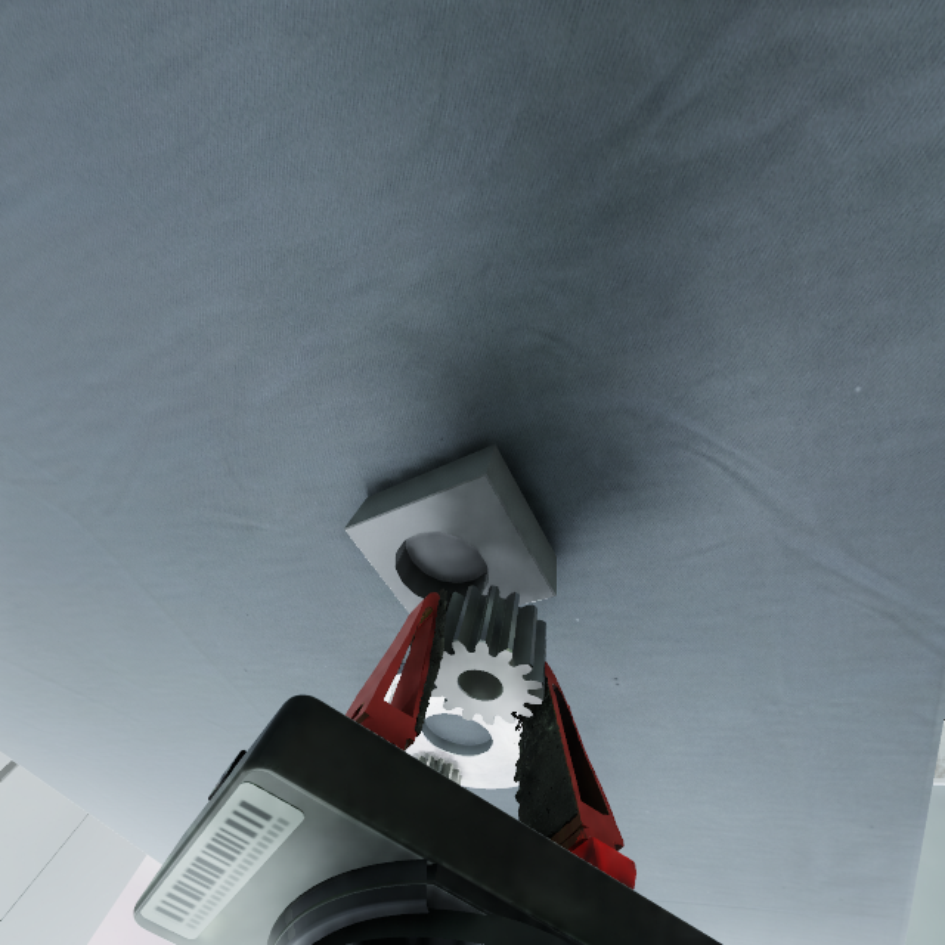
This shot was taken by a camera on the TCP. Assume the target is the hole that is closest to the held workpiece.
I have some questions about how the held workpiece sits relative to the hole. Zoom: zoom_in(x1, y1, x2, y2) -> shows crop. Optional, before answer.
zoom_in(360, 450, 680, 770)
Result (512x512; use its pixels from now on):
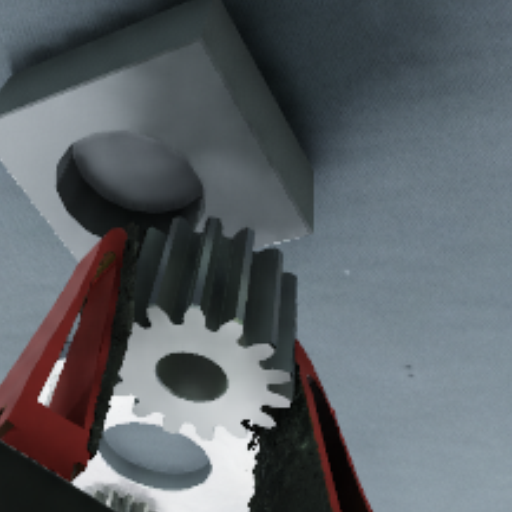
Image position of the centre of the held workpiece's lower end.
(209, 282)
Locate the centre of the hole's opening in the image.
(129, 193)
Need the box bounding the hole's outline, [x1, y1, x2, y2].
[55, 131, 205, 249]
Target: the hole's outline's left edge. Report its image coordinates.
(55, 172)
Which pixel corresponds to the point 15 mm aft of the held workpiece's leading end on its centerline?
(199, 335)
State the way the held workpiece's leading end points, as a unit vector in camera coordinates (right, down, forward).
[0.19, -0.46, 0.87]
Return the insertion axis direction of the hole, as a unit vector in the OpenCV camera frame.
[0.18, -0.48, 0.86]
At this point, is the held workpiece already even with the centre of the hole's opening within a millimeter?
no
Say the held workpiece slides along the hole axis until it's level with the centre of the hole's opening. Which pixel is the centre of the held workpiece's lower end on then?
(223, 203)
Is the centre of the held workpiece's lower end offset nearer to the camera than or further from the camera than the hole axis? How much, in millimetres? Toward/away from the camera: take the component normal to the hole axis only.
5.8 mm nearer
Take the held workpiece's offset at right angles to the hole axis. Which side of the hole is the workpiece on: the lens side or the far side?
the lens side
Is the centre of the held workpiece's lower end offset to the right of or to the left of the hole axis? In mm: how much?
26.2 mm right
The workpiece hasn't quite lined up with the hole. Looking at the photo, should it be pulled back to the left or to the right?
It should be pulled back to the left.
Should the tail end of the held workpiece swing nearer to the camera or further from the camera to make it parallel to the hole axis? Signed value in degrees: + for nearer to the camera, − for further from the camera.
-1
